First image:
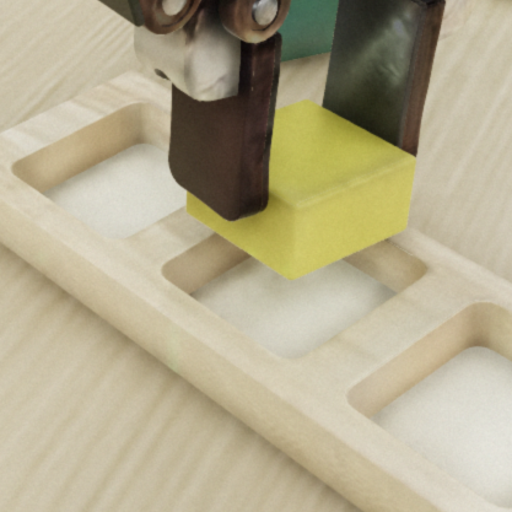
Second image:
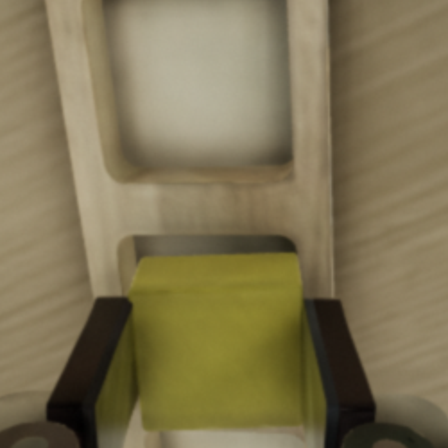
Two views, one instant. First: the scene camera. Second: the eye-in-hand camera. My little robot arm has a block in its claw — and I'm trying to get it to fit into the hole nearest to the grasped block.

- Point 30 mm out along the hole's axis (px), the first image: (291, 141)
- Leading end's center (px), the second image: (222, 320)
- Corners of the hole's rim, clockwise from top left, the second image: (114, 235), (297, 235), (302, 393), (136, 388)
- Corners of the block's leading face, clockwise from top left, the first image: (183, 213), (300, 168), (408, 231), (290, 284)
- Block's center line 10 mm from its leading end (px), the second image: (220, 345)
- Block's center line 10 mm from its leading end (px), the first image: (299, 178)
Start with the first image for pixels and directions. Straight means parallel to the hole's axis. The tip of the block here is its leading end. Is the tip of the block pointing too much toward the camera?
Yes
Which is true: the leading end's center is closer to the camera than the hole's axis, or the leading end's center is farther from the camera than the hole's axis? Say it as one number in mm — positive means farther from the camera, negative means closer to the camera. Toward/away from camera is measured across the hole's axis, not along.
5.2
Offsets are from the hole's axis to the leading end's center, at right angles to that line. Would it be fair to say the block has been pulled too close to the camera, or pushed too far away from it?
pushed
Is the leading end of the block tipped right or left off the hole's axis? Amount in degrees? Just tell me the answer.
5° left
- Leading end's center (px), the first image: (295, 222)
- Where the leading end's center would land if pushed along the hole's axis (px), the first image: (295, 252)
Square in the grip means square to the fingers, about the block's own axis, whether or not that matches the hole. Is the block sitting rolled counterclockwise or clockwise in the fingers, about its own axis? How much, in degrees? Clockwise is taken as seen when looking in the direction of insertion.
3° counterclockwise
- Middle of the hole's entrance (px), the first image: (292, 268)
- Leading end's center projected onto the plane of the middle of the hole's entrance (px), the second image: (228, 304)
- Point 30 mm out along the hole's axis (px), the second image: (180, 396)
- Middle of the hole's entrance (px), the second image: (211, 317)
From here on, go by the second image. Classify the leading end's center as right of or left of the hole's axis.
Right
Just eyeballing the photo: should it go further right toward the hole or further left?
It should go further left.
